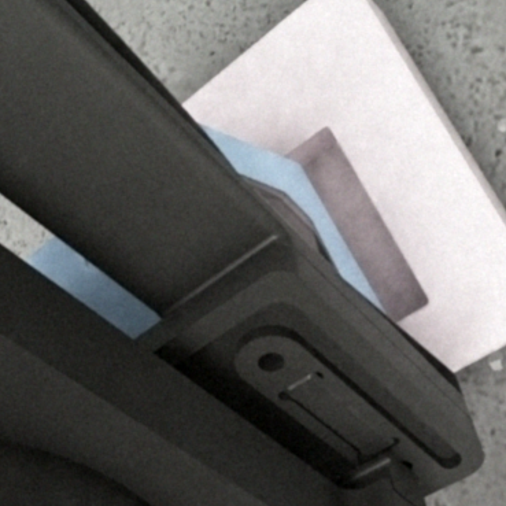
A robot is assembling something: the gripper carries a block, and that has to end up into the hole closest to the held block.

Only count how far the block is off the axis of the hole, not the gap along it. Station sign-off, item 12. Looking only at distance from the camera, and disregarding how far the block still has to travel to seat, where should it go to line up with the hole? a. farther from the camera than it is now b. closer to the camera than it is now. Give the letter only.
b
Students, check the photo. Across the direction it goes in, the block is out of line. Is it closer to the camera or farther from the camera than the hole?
Farther
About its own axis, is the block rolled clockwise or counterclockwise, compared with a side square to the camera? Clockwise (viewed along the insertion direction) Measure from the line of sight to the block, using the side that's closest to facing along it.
Counterclockwise
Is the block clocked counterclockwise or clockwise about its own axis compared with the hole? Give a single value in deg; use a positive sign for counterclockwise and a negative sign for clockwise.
1
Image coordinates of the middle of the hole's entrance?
(295, 265)
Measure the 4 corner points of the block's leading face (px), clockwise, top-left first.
(157, 267), (299, 161), (401, 338), (241, 432)
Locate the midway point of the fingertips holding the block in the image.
(205, 269)
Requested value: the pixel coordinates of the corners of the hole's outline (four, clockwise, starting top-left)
(179, 233), (327, 124), (430, 302), (264, 399)
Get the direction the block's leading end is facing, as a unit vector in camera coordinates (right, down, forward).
[0.44, -0.02, 0.90]
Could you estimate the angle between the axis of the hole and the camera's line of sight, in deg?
24°
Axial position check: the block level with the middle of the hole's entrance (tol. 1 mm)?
No
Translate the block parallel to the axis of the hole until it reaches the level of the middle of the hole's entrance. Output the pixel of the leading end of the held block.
(274, 299)
